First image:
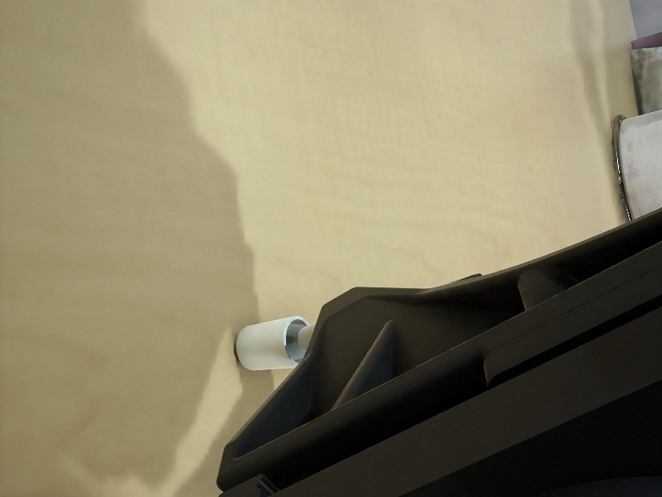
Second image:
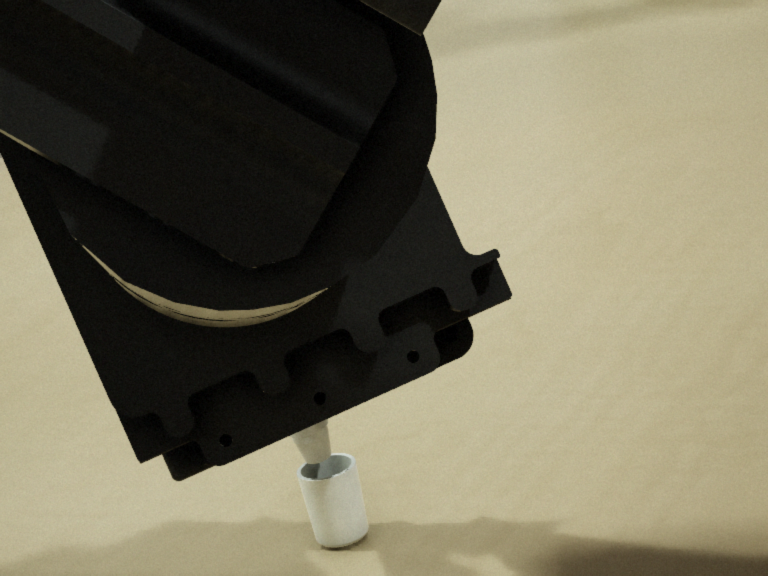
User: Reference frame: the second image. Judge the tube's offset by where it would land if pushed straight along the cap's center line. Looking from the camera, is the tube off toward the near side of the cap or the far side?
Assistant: Near side
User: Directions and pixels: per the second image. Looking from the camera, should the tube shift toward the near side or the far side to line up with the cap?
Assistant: Far side
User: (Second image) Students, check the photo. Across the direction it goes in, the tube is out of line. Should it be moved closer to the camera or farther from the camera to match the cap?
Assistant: Farther
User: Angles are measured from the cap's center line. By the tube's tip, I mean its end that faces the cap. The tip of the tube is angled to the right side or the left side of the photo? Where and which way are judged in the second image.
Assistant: It is angled to the right side.
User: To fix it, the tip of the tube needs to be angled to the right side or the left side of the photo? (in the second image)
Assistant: It needs to be angled to the left side.
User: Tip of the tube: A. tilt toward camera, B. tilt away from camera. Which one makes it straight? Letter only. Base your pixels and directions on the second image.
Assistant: A
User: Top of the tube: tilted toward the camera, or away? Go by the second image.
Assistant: Toward
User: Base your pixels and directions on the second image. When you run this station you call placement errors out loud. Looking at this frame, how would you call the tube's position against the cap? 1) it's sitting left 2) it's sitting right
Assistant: 1
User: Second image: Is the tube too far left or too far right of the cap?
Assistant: left
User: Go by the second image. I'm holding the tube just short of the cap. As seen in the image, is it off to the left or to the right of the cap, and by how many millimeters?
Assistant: To the left, 1.2 mm
